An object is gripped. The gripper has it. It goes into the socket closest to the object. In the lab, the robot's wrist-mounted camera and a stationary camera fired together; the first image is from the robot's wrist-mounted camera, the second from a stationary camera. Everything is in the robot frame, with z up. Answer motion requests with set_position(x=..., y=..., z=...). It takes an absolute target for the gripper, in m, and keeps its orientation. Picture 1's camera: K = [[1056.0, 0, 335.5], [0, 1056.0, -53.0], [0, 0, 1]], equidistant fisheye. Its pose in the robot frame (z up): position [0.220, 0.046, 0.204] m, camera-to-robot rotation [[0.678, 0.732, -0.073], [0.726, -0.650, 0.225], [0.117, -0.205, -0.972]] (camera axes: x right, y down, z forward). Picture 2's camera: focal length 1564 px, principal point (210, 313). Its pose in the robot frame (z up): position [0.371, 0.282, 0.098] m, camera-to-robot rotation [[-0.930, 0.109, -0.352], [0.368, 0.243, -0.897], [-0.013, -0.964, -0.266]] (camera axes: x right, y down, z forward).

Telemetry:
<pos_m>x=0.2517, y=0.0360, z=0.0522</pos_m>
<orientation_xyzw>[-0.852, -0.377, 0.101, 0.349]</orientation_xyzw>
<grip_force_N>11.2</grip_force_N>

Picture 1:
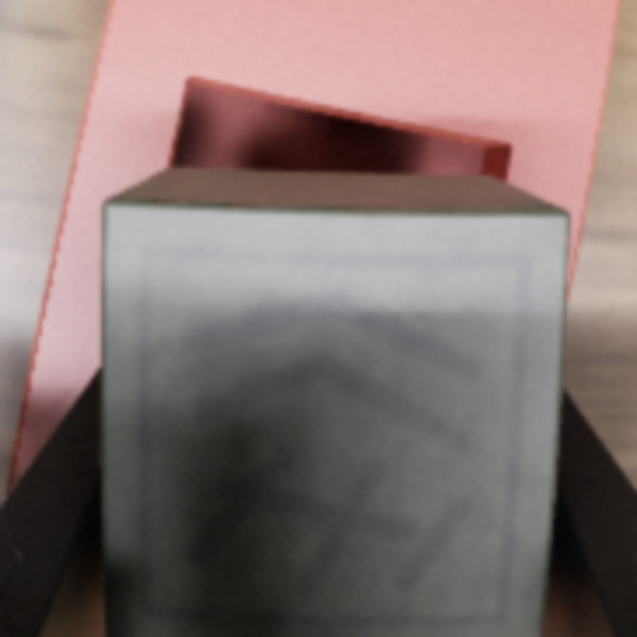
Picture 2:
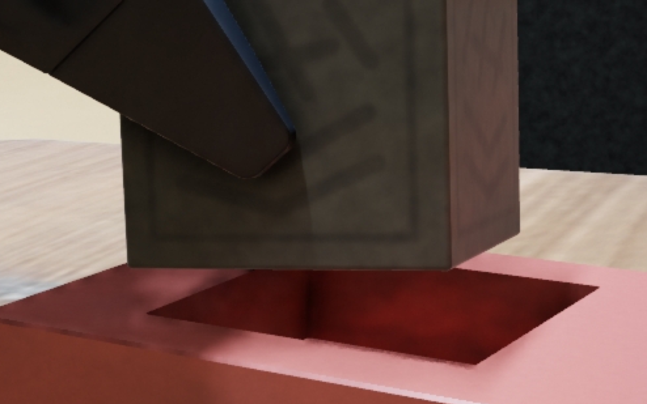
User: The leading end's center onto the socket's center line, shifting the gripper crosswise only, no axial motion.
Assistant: set_position(x=0.2452, y=0.0412, z=0.0522)
